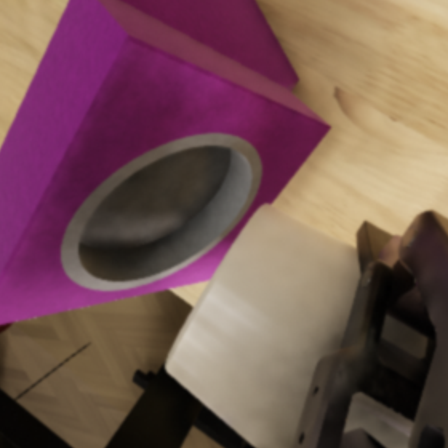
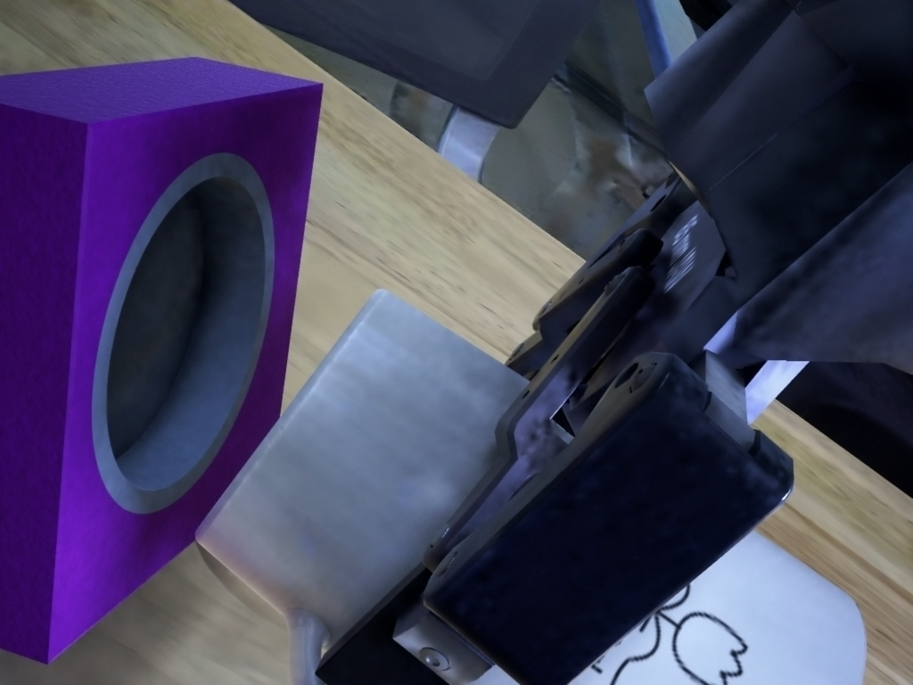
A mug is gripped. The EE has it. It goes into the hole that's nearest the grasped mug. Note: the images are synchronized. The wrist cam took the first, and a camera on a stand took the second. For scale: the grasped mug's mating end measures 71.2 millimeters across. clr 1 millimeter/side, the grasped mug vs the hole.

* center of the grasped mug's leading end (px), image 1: (219, 278)
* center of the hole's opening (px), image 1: (176, 218)
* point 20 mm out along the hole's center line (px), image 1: (201, 257)
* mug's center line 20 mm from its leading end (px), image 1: (263, 307)
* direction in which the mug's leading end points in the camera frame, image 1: [-0.86, -0.50, 0.14]
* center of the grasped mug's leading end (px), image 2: (286, 409)
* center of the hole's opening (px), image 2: (194, 334)
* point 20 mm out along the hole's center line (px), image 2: (274, 356)
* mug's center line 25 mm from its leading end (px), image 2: (377, 476)
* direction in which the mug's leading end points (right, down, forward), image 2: [-0.80, -0.60, -0.07]
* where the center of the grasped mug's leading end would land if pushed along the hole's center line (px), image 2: (178, 379)
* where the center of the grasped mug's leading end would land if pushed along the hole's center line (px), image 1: (186, 228)

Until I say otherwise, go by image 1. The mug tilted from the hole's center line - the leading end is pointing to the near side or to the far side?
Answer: near side

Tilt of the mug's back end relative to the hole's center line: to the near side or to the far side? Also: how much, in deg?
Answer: 17° to the far side

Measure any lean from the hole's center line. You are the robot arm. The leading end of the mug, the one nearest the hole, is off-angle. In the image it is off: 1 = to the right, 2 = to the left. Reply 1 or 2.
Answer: 2

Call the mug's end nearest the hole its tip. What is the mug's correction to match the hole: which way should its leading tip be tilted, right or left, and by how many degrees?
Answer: Right, 23 degrees

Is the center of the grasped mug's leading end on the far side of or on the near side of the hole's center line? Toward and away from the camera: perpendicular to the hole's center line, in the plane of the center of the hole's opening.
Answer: far side

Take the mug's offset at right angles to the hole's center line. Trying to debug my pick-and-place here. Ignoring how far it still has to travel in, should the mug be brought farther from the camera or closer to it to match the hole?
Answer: Closer

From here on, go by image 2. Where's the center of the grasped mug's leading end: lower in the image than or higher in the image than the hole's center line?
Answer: lower
